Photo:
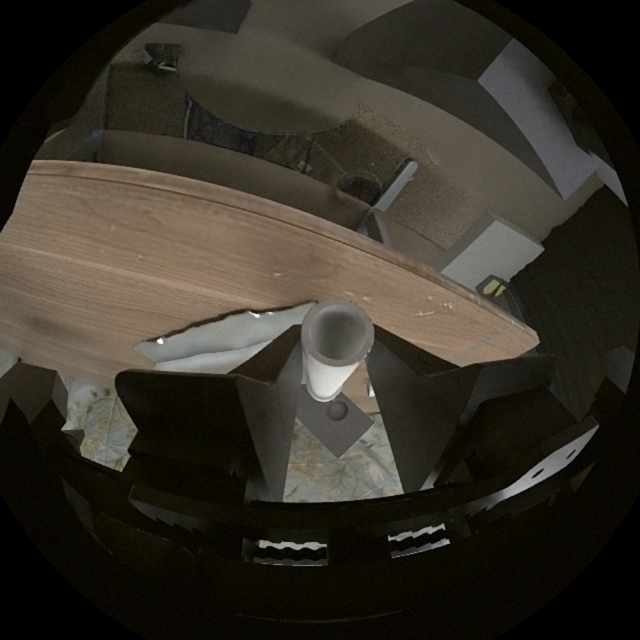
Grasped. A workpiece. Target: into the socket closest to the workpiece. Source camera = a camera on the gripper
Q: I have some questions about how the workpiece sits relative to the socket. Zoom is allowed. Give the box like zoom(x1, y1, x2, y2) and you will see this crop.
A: zoom(250, 280, 400, 430)
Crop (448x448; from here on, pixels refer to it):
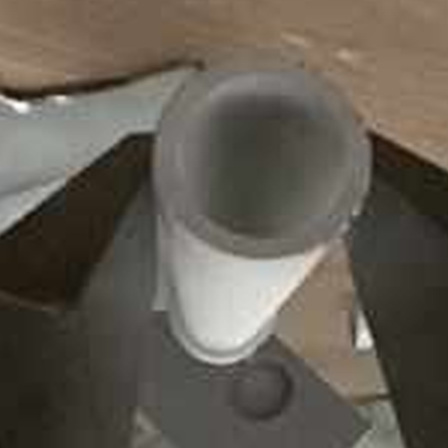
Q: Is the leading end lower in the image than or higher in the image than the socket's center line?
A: Higher
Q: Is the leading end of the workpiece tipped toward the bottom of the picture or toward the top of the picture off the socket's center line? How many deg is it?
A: Up, 10°
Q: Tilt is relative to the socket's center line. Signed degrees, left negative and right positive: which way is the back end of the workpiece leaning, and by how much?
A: +6°
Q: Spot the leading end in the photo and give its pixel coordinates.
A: (220, 315)
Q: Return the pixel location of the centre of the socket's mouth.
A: (259, 388)
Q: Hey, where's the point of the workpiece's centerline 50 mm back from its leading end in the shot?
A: (224, 298)
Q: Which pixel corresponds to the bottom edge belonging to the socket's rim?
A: (260, 421)
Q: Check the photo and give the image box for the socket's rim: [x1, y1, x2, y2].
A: [225, 355, 293, 421]
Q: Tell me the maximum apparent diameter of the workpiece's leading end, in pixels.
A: 96 px
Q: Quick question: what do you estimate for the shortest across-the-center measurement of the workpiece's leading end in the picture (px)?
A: 93 px
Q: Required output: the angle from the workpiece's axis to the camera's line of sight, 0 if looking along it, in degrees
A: 6°
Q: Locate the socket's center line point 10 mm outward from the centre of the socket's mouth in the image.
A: (258, 384)
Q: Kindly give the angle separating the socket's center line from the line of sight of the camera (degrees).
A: 11°
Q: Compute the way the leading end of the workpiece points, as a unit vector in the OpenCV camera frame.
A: [-0.01, 0.36, 0.93]
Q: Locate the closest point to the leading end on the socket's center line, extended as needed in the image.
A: (245, 325)
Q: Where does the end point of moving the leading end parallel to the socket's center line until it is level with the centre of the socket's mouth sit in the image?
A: (242, 381)
